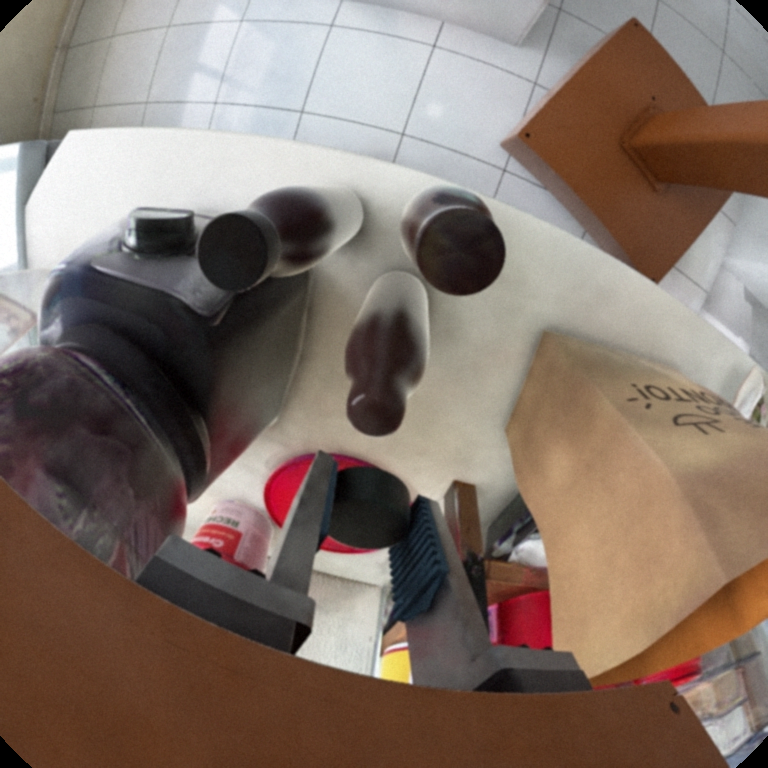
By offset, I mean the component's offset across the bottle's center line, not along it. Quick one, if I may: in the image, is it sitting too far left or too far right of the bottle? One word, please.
right
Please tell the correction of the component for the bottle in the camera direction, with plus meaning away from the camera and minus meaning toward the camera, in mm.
-7.0 mm
